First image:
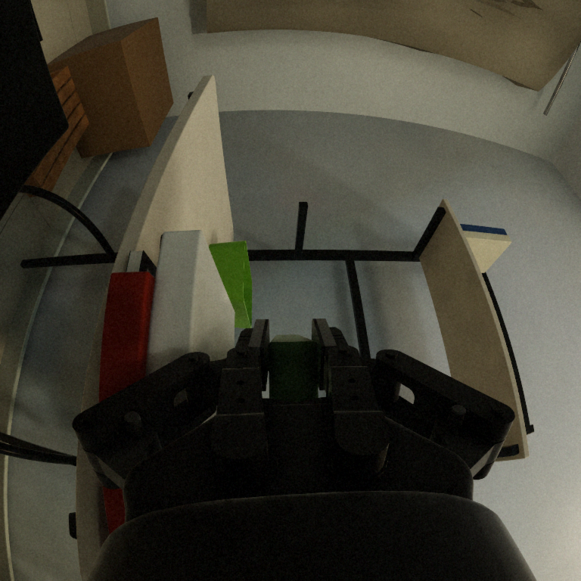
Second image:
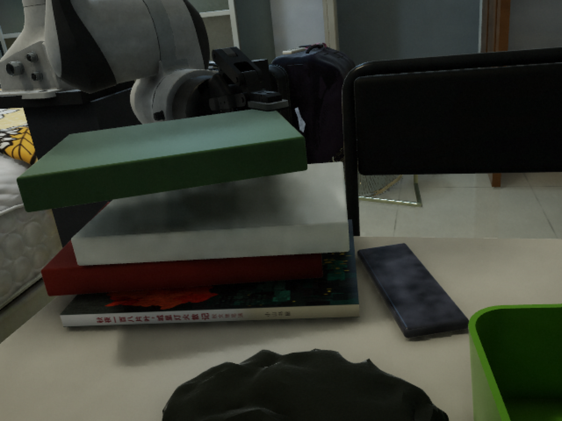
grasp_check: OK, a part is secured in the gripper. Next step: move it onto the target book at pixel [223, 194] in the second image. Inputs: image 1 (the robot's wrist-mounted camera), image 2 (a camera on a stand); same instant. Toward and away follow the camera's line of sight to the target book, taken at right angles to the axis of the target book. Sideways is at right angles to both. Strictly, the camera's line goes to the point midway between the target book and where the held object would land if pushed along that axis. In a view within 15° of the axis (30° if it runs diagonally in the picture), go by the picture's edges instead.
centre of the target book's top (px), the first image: (220, 421)
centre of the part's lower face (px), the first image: (275, 456)
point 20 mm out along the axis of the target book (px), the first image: (250, 422)
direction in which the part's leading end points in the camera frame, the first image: [-1.00, 0.01, -0.03]
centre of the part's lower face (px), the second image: (174, 164)
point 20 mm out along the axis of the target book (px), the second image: (220, 171)
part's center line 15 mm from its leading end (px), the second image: (171, 145)
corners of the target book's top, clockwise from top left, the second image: (69, 238), (137, 175), (342, 160), (348, 222)
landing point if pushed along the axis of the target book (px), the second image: (182, 207)
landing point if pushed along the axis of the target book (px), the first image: (227, 456)

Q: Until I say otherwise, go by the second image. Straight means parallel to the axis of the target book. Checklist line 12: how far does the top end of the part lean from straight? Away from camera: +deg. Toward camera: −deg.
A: 2°

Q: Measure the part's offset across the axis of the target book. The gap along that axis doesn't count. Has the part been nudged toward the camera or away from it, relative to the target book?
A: Toward it

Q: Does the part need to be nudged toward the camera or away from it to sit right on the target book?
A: Away from it

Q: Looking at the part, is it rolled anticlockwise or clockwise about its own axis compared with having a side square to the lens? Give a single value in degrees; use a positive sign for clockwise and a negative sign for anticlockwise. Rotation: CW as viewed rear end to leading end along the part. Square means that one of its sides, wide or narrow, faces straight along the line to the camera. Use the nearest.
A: 4

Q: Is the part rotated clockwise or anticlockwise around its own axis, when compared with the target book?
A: anticlockwise

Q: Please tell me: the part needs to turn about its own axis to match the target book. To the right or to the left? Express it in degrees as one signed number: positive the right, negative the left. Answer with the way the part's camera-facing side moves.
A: -14

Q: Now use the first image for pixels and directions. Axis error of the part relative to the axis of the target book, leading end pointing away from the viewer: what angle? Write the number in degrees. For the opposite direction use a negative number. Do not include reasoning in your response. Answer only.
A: 1
